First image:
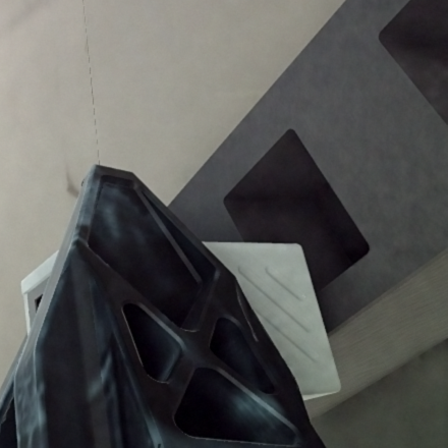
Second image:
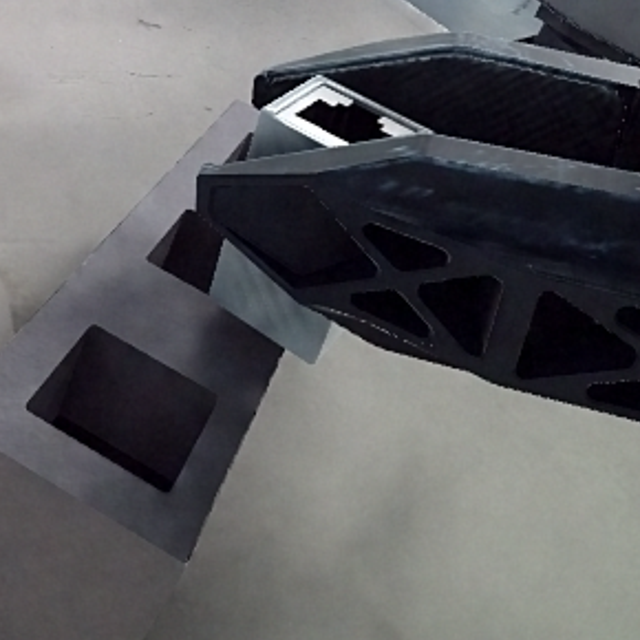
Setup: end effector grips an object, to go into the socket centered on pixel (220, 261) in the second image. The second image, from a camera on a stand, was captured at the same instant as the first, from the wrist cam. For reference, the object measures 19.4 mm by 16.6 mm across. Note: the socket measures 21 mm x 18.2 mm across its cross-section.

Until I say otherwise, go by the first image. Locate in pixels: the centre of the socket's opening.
[288, 222]
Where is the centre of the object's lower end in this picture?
[282, 328]
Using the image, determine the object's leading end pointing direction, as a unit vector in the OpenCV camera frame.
[0.91, 0.06, 0.41]
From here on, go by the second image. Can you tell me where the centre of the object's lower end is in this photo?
[285, 305]
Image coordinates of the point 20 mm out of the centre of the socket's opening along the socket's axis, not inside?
[263, 169]
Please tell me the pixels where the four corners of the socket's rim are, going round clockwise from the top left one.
[187, 207], [290, 263], [258, 323], [144, 259]
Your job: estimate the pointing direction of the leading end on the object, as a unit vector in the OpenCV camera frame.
[-0.21, 0.81, 0.54]
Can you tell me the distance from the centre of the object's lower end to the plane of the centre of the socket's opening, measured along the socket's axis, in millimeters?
4
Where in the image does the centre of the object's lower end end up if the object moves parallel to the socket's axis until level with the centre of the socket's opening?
[275, 322]
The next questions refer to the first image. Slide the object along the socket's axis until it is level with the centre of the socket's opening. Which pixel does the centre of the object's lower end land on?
[302, 325]
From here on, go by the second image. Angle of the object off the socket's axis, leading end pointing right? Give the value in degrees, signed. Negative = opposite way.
7
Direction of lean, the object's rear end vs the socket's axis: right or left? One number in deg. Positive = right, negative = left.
-7
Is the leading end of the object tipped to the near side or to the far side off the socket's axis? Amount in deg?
3° to the far side
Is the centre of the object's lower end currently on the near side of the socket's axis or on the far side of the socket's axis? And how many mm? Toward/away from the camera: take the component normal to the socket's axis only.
8 mm to the near side
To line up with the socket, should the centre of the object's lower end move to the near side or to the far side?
far side
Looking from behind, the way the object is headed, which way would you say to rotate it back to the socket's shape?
Counterclockwise.
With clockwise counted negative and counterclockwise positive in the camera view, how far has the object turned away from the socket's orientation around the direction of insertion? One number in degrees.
-13°
